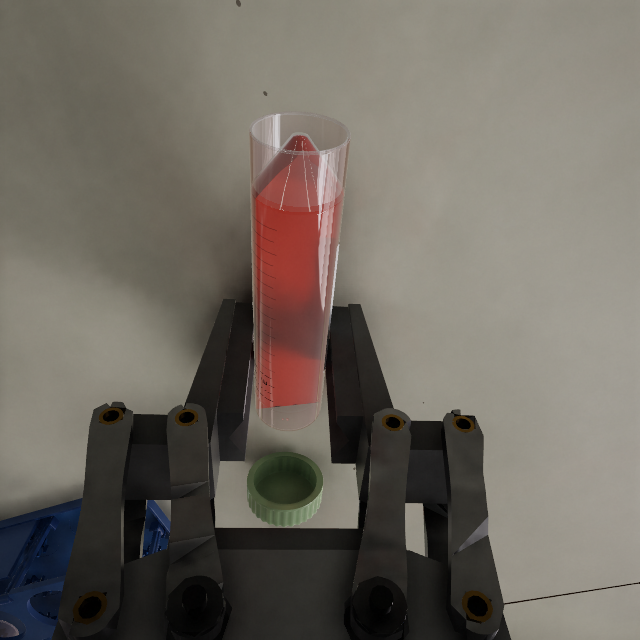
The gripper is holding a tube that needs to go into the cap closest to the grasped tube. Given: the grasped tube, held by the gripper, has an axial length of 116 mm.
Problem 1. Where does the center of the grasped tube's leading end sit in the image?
(288, 404)
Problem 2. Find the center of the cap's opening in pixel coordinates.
(285, 479)
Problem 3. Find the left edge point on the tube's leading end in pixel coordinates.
(255, 402)
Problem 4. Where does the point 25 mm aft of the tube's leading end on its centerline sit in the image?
(290, 363)
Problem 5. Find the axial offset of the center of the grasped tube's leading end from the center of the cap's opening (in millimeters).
40
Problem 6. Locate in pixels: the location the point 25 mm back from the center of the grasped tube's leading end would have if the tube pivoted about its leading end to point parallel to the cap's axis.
(290, 354)
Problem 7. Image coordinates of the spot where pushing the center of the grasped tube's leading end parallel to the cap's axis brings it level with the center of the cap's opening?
(285, 472)
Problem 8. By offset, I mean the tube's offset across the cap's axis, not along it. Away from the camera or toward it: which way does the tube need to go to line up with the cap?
toward
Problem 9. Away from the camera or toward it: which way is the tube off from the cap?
away
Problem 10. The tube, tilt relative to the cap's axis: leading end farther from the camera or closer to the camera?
Farther
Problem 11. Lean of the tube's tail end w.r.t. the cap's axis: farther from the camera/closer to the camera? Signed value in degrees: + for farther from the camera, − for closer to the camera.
-13
